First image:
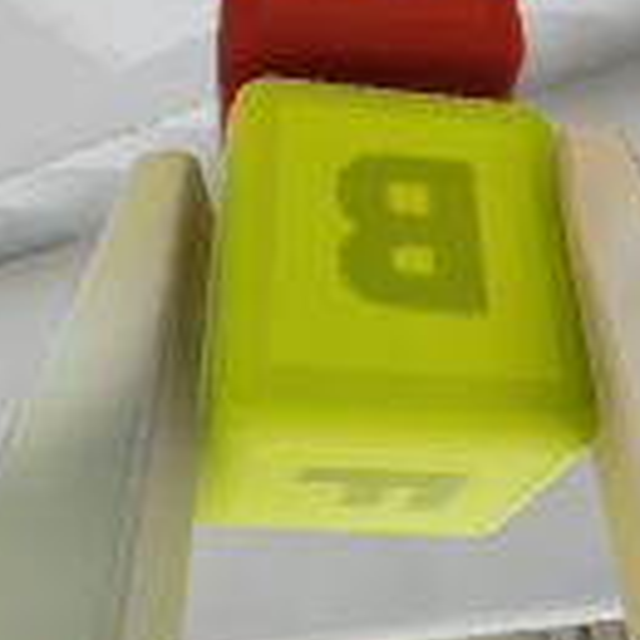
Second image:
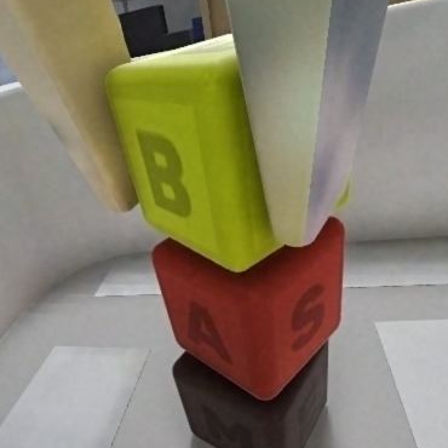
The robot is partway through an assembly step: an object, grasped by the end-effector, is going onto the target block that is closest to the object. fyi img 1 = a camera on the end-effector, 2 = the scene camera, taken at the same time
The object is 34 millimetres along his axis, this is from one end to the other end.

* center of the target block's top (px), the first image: (362, 138)
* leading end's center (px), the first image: (367, 162)
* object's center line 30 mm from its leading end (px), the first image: (374, 441)
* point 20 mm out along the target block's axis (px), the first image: (370, 307)
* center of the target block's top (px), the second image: (243, 231)
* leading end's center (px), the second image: (242, 218)
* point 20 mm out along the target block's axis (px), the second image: (232, 143)
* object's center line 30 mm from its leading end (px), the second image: (224, 72)
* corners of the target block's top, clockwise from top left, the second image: (147, 246), (236, 192), (345, 215), (253, 291)
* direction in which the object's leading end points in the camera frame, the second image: [0.18, 0.79, 0.59]
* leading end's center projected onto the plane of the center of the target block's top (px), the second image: (243, 229)
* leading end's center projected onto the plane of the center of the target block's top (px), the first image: (366, 142)
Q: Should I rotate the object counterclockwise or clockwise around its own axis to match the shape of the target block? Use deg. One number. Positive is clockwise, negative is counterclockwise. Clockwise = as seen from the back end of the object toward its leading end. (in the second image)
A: -6
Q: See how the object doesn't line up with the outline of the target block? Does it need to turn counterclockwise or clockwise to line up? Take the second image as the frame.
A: counterclockwise
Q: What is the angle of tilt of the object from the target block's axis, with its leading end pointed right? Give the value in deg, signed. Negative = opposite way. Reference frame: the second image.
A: 0
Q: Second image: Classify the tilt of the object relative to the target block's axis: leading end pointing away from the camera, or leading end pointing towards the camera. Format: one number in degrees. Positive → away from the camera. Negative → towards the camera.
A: 1
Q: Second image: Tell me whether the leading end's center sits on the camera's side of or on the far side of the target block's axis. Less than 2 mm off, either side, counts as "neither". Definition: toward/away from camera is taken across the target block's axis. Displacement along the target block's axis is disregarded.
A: neither
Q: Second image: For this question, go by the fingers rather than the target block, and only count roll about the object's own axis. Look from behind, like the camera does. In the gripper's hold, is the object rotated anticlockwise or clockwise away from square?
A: It's rotated clockwise by 16 degrees.
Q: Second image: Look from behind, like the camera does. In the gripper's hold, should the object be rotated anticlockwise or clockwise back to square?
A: It should be rotated anticlockwise by 16 degrees.
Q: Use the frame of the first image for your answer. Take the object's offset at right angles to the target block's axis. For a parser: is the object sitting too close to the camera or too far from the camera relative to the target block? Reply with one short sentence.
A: It is too far from the camera.
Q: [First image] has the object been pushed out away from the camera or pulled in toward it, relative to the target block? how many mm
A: pushed out away from the camera, 0.9 mm
